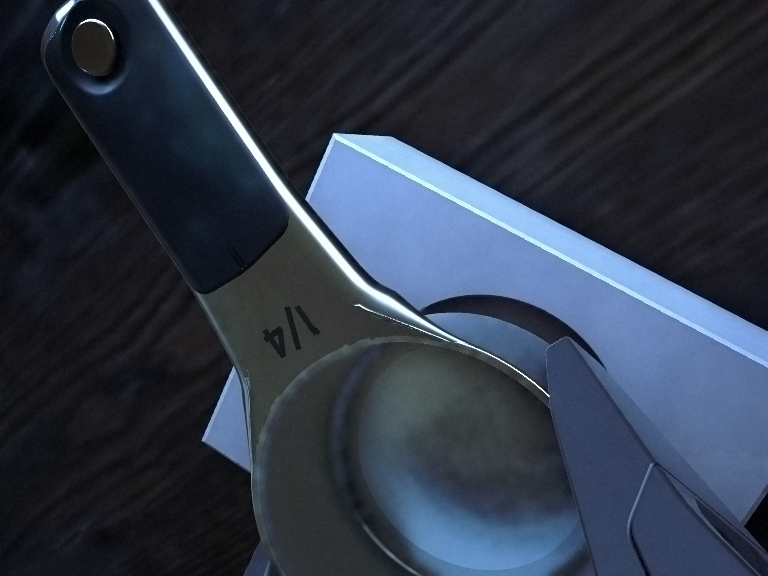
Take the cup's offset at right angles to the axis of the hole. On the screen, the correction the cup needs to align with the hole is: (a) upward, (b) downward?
(b) downward
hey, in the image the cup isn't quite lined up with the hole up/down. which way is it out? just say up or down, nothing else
up
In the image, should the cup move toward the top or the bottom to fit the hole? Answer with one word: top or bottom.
bottom
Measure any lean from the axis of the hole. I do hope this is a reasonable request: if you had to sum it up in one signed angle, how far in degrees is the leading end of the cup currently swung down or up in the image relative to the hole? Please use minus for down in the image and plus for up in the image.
+3.4°
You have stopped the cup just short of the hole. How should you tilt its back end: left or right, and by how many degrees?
Right, 3.0°
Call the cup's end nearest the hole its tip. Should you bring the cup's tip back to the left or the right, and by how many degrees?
The left, 3.0°
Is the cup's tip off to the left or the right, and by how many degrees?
The right, 3.0°
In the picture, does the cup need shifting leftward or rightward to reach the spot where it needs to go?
It needs shifting leftward.
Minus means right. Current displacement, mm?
-3.6 mm
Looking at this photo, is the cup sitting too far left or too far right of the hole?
It's sitting too far right.
